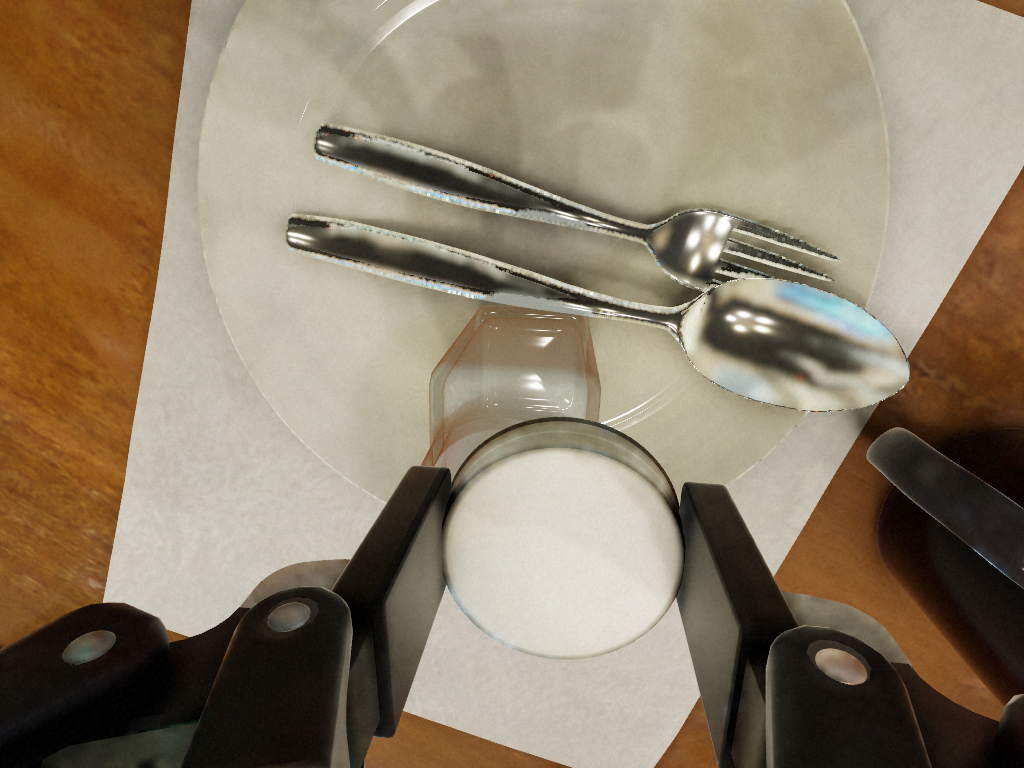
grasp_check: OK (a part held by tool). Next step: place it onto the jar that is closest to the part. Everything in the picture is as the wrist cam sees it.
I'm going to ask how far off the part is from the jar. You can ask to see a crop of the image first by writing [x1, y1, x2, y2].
[390, 188, 970, 768]
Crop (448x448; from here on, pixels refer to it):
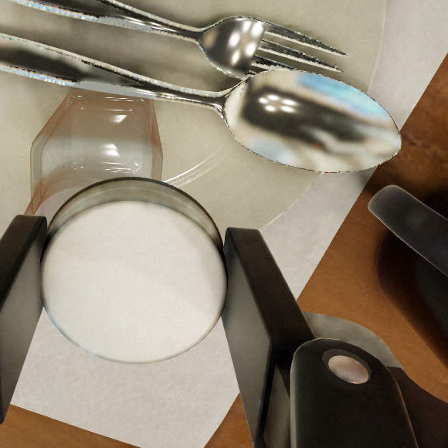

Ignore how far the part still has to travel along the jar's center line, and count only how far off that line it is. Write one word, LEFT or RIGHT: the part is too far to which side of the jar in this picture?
RIGHT

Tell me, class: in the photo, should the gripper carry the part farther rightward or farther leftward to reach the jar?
It should carry it farther leftward.

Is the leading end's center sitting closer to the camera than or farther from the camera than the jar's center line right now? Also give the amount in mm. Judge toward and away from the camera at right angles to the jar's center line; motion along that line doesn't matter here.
closer, 3.7 mm

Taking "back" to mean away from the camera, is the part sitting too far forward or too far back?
too far forward

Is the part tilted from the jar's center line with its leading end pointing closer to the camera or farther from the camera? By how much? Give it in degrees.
farther, 1°

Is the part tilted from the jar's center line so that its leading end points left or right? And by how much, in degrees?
0°
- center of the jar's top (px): (86, 240)
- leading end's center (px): (131, 260)
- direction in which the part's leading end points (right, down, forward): [0.09, -0.29, 0.95]
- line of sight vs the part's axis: 30°
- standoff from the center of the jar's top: 12.9 mm
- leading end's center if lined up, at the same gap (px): (81, 267)
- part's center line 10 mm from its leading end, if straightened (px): (131, 285)
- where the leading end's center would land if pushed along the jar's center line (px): (132, 234)
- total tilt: 1°
